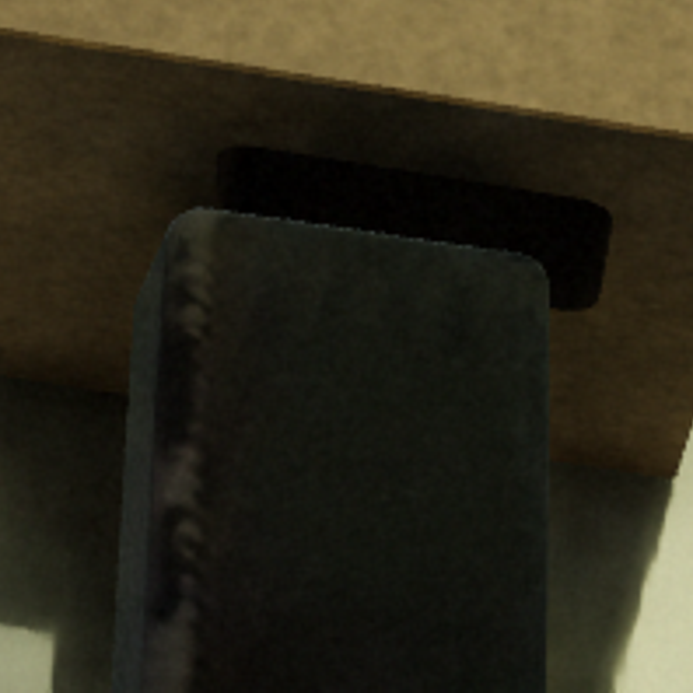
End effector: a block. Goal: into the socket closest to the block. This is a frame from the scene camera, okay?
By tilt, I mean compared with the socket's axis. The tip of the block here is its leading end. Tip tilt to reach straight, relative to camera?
4° away from the camera.
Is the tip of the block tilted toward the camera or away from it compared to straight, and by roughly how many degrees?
Toward the camera, 4°
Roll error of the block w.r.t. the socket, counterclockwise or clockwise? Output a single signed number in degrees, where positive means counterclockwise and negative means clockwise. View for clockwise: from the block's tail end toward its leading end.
-11
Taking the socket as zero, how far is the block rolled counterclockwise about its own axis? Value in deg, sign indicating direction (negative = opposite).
-11
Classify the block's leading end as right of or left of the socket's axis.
left
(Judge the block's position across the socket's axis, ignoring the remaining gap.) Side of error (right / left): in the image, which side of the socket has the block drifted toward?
Left
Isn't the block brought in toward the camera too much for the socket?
Yes
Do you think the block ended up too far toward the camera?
Yes
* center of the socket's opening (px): (411, 230)
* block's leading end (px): (339, 263)
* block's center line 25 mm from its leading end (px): (333, 449)
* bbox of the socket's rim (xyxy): [211, 140, 622, 315]
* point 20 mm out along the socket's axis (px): (389, 369)
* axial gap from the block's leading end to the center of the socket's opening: 8 mm
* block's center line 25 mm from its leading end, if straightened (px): (310, 441)
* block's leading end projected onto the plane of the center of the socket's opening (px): (348, 211)
